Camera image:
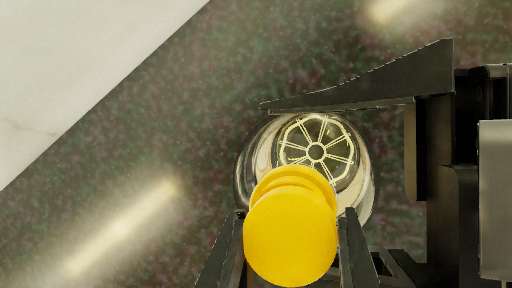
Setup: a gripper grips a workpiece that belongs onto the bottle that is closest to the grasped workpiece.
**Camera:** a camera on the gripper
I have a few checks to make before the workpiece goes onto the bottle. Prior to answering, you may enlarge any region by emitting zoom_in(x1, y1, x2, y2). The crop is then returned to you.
zoom_in(200, 138, 350, 288)
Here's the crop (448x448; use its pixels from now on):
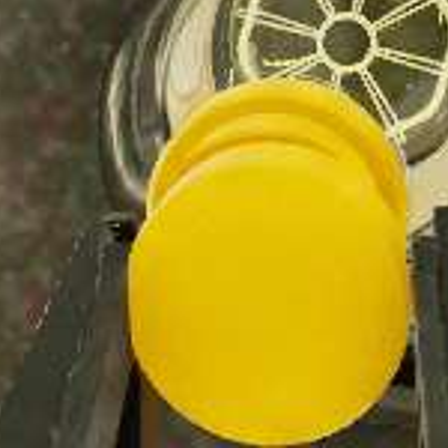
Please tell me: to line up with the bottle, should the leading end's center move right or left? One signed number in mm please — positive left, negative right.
2.2
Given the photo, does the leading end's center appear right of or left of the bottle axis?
right
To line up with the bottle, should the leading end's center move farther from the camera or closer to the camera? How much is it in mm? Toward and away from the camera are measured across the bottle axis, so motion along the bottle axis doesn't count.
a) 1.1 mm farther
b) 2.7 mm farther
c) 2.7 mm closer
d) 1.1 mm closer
c
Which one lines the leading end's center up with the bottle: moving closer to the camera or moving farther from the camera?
closer
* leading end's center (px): (274, 275)
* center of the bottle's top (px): (265, 241)
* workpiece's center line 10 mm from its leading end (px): (265, 299)
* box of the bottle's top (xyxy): [154, 129, 379, 352]
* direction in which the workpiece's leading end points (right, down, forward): [0.18, -0.04, 0.98]
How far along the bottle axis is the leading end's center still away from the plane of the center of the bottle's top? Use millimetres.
Hard to tell when looking along the axis: roughly 0 to 14 mm. A look from the side would settle it.
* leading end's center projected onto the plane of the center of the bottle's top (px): (275, 271)
